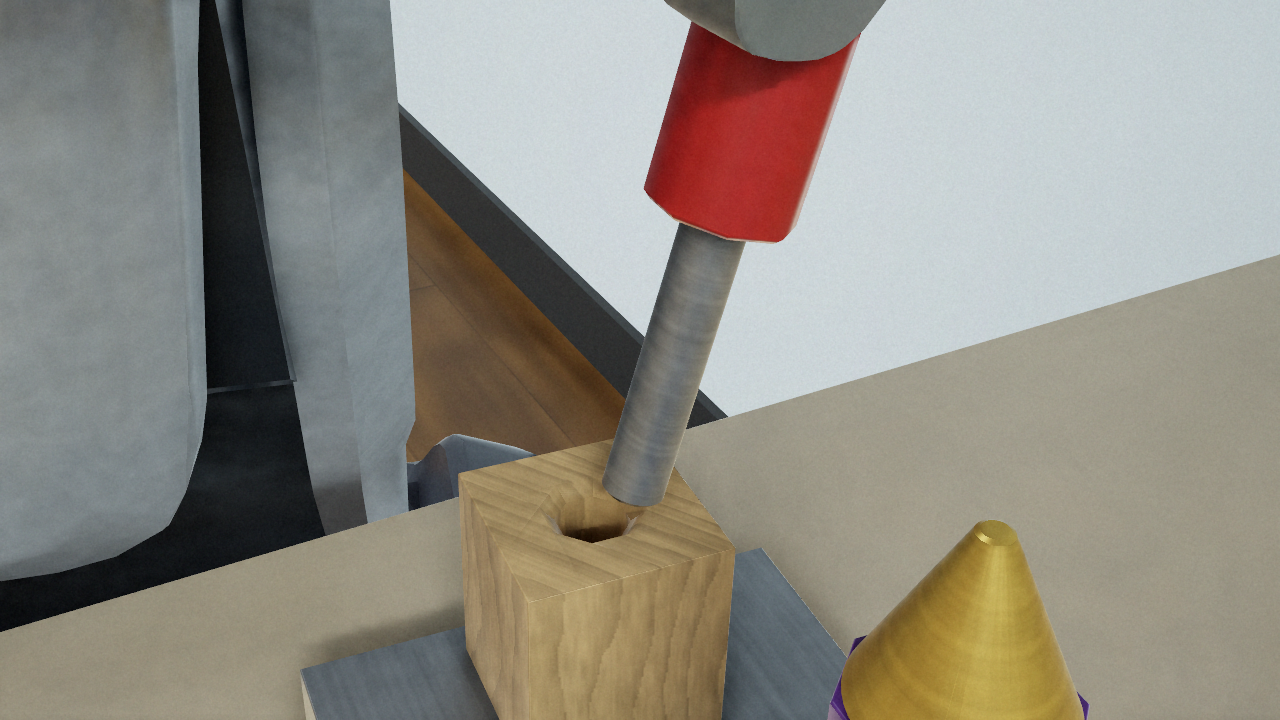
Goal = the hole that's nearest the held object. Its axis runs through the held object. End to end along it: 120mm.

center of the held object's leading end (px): (631, 492)
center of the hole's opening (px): (592, 508)
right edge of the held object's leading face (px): (662, 499)
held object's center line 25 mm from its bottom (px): (683, 324)
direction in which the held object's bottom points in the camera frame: [-0.27, 0.88, 0.40]
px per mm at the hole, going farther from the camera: 4.4
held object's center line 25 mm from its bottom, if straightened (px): (637, 330)
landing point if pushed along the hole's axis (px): (630, 541)
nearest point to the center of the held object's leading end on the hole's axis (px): (593, 460)

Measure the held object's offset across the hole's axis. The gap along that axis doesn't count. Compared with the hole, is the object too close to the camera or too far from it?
Too close

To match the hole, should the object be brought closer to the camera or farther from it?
Farther

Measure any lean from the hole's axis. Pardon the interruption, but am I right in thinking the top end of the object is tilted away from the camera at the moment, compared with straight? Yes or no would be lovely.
Yes

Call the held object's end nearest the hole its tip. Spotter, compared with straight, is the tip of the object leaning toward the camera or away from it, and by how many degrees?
Toward the camera, 8°

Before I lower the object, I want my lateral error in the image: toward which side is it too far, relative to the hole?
The right.

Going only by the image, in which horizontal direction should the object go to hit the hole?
Leftward

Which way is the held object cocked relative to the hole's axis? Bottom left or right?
left

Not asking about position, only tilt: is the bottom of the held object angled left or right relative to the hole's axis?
left
